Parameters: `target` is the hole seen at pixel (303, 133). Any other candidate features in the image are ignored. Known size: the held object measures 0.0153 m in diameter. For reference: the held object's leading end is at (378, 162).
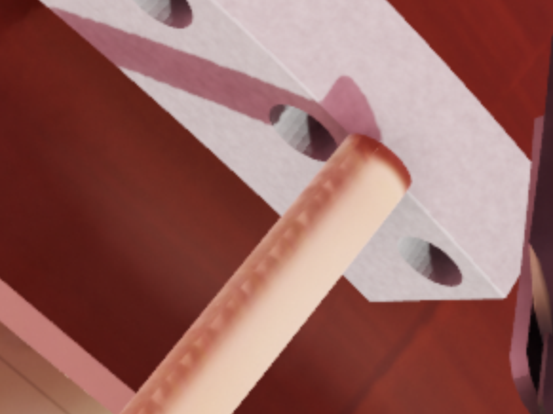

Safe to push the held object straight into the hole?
Not yet. Tilt the held object's tail end 3° right and 3° towards the camera, pivoting on its leading end. Shift the held object 15.4 mm left and 14.2 mm away from the camera. Then slide it straight in.
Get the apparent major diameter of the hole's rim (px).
82 px
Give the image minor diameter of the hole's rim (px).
36 px
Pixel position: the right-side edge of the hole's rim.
(336, 157)
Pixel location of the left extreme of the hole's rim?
(269, 109)
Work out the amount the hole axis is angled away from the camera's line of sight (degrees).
63°
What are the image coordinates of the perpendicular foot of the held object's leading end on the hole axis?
(296, 142)
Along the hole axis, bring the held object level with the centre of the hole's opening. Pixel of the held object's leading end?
(385, 152)
